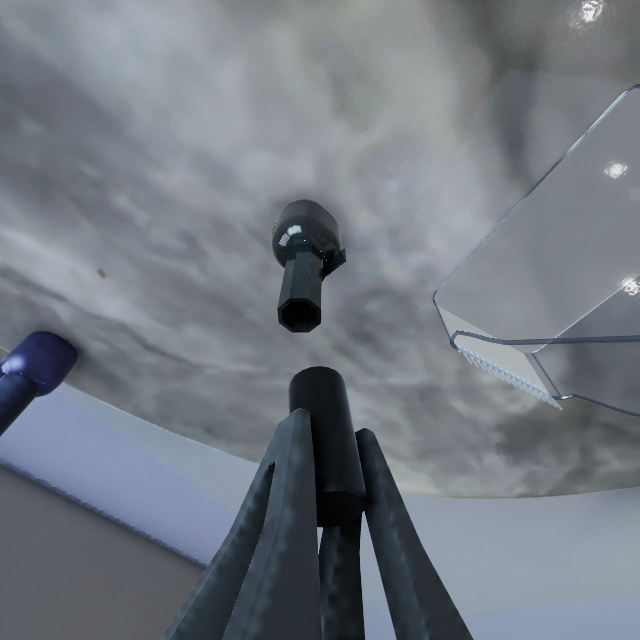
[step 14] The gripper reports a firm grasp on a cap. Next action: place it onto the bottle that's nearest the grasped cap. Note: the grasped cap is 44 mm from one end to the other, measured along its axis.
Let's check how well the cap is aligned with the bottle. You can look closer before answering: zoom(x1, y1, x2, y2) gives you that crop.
zoom(150, 220, 480, 550)
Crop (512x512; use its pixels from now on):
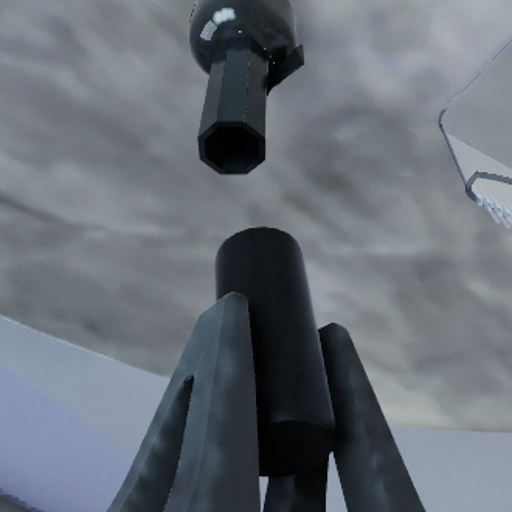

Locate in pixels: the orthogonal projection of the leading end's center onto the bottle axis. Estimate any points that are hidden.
[228, 185]

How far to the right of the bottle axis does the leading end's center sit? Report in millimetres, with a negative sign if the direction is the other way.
7.8

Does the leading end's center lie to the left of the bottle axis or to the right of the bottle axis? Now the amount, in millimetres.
Right, 7.8 mm

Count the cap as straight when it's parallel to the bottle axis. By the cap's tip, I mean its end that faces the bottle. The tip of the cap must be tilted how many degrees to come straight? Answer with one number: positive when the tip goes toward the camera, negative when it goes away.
+5°

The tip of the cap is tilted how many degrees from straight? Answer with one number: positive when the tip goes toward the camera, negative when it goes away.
-5°

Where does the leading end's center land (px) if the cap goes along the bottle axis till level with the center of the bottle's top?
[260, 222]

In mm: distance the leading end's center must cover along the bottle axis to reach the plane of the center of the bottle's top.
12.2 mm

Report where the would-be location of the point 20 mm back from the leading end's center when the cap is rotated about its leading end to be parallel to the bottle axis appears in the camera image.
[256, 336]

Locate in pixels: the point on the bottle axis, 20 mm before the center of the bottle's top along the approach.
[225, 211]

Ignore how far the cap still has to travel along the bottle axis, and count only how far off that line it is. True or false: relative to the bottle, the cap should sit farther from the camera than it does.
False

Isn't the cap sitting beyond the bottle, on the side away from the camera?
Yes

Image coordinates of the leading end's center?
[259, 260]

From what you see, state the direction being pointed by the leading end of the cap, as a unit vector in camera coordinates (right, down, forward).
[-0.10, -0.55, 0.83]

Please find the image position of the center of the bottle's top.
[231, 149]

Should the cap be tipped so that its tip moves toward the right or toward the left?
Its tip should move toward the right.

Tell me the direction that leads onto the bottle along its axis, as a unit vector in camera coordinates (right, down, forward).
[0.02, -0.61, 0.79]

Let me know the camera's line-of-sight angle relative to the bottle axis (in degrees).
37°
